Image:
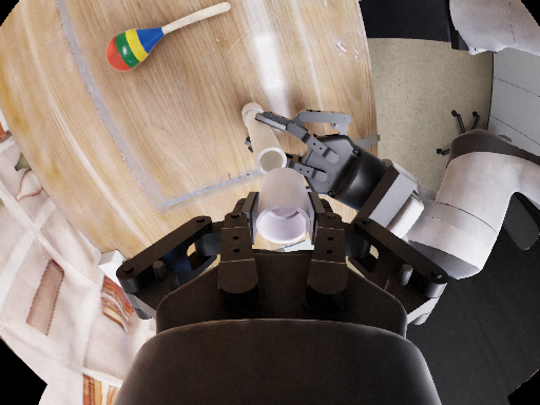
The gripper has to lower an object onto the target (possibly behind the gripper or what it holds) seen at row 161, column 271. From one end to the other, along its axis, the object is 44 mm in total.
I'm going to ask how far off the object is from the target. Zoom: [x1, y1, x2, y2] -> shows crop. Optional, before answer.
[210, 100, 360, 250]
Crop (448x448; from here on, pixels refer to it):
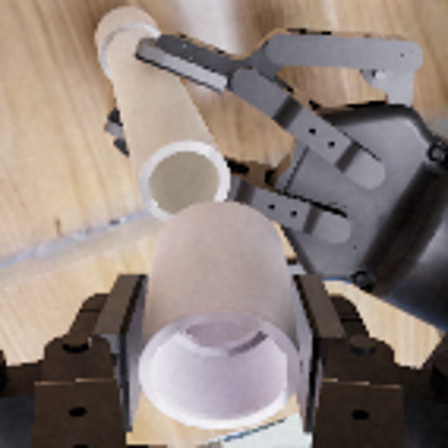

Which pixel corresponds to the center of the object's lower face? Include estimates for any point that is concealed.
(218,257)

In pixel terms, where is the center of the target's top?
(184,184)

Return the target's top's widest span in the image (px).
94

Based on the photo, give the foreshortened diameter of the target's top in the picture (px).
81

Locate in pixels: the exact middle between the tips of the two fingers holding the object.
(219,321)

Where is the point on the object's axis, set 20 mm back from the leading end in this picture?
(219,304)

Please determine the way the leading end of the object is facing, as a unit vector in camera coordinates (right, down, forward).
[0.04, -0.61, 0.79]

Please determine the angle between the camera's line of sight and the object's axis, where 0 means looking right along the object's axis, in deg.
34

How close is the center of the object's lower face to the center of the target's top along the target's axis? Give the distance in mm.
29.3 mm

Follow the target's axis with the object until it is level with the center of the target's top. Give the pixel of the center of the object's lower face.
(198,204)

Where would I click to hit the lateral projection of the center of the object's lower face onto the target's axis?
(203,235)

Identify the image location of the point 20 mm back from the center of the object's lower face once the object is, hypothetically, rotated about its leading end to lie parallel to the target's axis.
(236,302)

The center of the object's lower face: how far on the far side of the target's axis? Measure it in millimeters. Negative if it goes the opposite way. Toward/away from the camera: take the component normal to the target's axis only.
7.8

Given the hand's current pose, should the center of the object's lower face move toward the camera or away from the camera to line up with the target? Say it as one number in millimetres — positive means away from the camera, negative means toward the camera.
-7.8

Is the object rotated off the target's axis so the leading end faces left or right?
right

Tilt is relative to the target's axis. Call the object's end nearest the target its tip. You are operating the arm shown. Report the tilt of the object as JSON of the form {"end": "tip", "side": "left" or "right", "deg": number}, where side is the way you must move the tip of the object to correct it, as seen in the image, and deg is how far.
{"end": "tip", "side": "left", "deg": 11}
